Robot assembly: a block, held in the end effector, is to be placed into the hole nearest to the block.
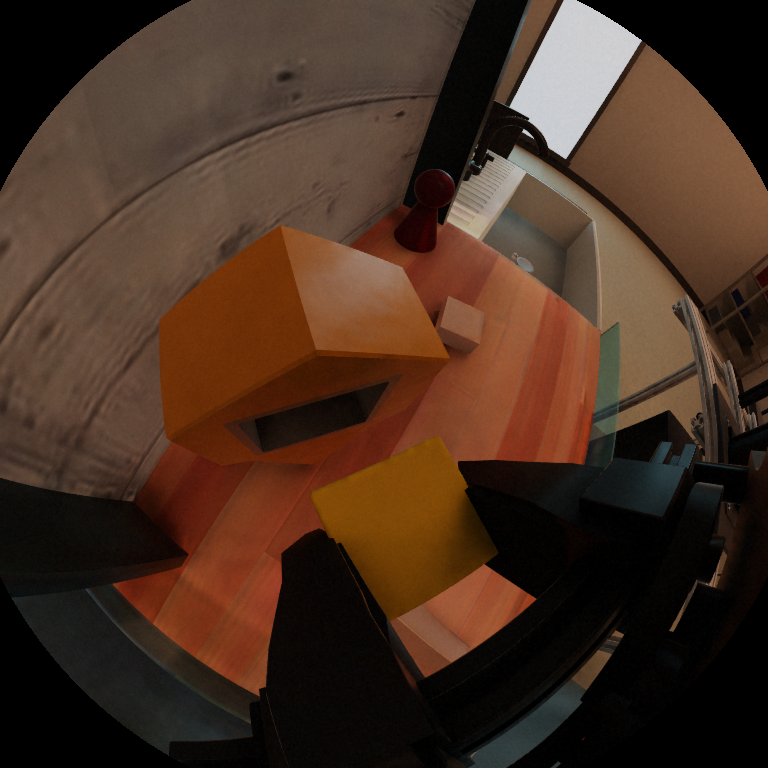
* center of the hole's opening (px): (315, 423)
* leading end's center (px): (368, 476)
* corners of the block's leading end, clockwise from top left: (307, 492), (439, 432), (407, 465), (315, 506)
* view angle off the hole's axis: 76 degrees
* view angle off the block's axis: 83 degrees
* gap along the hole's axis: 1.8 cm
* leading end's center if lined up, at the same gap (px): (337, 487)
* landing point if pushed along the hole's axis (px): (344, 410)
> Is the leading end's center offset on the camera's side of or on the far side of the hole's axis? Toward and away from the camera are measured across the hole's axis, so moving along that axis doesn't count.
camera's side
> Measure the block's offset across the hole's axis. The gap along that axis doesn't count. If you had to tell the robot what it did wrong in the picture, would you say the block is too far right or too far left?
I'd say it's too far right.
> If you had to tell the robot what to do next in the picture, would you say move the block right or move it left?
I'd say move it left.
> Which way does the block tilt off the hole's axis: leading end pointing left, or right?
left
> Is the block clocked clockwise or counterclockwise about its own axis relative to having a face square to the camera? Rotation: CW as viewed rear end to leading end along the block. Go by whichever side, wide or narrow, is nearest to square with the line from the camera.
clockwise
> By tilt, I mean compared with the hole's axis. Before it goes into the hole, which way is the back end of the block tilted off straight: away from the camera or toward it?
The back end is tilted 6° toward the camera.
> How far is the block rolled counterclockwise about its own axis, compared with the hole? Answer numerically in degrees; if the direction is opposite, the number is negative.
0
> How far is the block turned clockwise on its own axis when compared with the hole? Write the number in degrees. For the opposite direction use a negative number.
0
